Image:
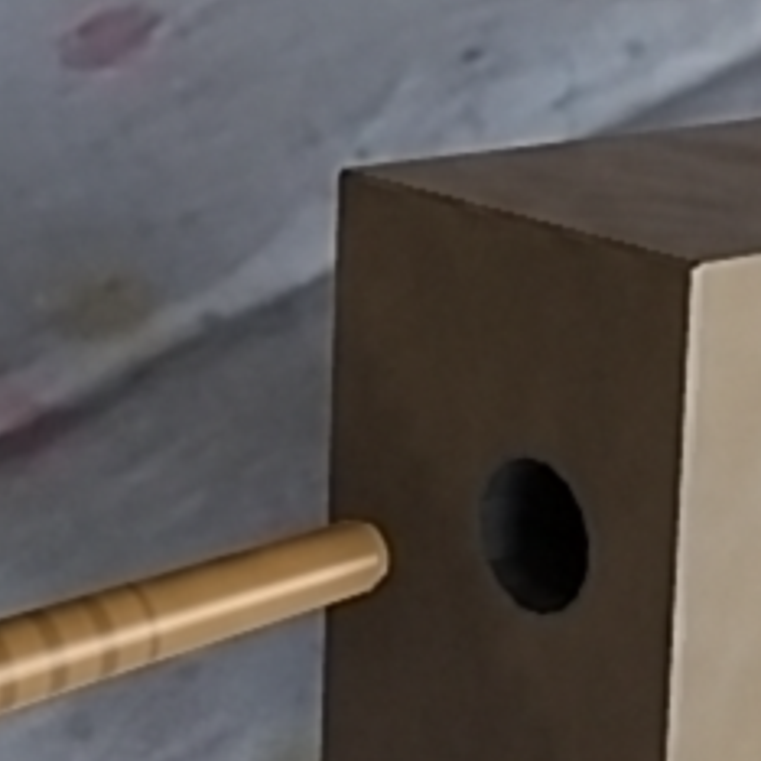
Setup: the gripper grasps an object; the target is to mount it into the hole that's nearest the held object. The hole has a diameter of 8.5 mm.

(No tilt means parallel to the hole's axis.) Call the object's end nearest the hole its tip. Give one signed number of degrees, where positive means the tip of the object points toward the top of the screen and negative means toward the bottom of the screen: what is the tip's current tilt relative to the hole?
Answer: 4.2
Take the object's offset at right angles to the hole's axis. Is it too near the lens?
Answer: Yes
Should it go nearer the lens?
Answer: No
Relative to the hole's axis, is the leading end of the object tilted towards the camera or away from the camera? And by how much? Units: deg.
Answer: Towards, 6.4°
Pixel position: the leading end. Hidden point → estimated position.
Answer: (379, 548)
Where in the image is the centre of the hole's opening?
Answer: (533, 535)
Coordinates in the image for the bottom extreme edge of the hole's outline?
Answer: (552, 615)
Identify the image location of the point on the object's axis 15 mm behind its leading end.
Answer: (122, 627)
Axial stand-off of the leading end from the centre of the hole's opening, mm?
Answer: 14.3 mm
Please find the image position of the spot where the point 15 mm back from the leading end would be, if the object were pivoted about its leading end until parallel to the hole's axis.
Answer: (134, 600)
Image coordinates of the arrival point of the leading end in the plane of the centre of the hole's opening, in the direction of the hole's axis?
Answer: (589, 503)
